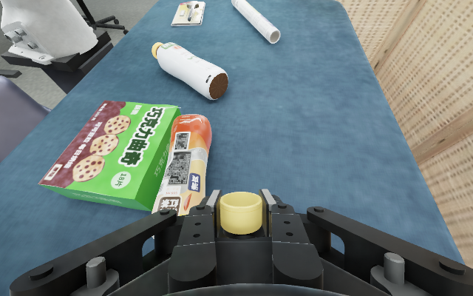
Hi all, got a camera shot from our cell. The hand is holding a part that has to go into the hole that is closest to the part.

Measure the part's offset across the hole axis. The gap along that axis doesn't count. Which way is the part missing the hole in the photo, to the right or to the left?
It's missing it to the left.

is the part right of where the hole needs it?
no

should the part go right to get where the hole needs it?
yes

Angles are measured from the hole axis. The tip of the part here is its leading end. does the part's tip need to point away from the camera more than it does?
no

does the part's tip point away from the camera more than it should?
yes
